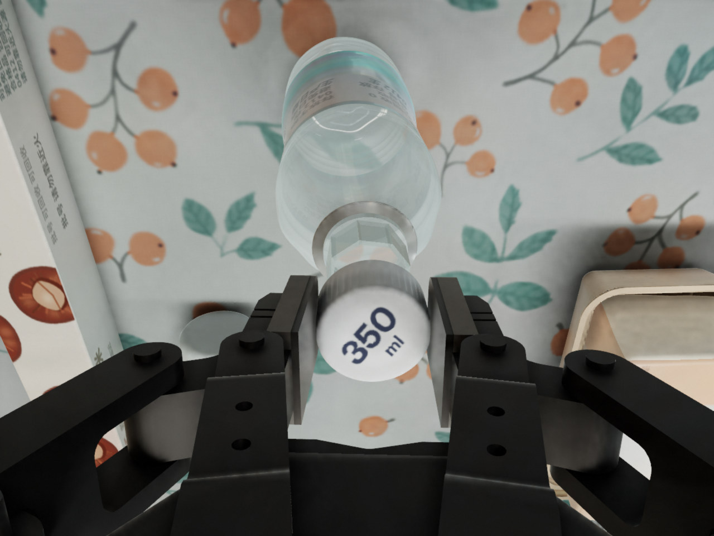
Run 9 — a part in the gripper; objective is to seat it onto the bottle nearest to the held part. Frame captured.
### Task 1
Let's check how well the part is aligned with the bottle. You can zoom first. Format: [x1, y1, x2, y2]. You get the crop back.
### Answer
[290, 220, 450, 380]
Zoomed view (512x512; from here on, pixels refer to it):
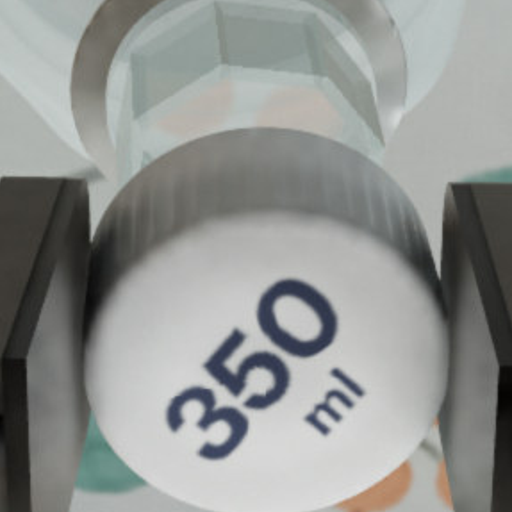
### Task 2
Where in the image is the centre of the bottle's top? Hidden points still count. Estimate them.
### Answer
(250, 178)
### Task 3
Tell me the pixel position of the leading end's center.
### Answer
(259, 280)
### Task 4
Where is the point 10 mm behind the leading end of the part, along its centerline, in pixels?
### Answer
(265, 344)
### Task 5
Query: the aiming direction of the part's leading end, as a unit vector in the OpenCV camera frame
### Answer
[-0.03, -0.46, 0.89]
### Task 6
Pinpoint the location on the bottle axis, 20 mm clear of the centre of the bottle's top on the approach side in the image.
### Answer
(268, 319)
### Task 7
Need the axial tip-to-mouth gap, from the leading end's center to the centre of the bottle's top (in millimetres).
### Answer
11 mm
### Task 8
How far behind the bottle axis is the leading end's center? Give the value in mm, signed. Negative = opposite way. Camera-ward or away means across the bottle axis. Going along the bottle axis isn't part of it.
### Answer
+3
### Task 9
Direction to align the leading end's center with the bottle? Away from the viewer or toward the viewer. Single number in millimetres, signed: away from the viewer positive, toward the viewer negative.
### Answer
-3
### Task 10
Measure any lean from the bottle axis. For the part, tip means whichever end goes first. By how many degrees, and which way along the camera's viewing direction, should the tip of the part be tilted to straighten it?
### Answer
7.1° toward the camera
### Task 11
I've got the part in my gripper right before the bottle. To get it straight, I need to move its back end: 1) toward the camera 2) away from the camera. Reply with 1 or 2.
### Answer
2
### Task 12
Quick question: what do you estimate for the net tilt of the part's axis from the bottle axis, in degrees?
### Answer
7.1°
